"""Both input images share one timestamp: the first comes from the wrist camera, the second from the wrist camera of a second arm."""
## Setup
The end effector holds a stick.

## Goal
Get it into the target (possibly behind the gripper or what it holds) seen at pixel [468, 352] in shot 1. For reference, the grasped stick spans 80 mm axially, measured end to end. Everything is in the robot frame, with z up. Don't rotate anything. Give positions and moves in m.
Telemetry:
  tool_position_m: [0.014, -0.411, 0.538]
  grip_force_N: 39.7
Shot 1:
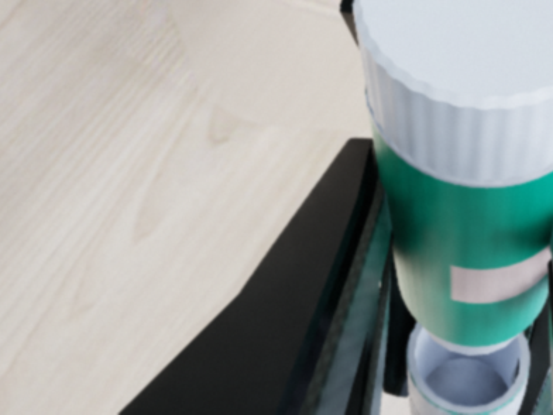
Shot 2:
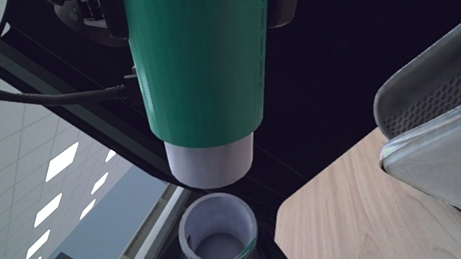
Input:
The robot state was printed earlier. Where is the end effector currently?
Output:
[0.014, -0.411, 0.538]
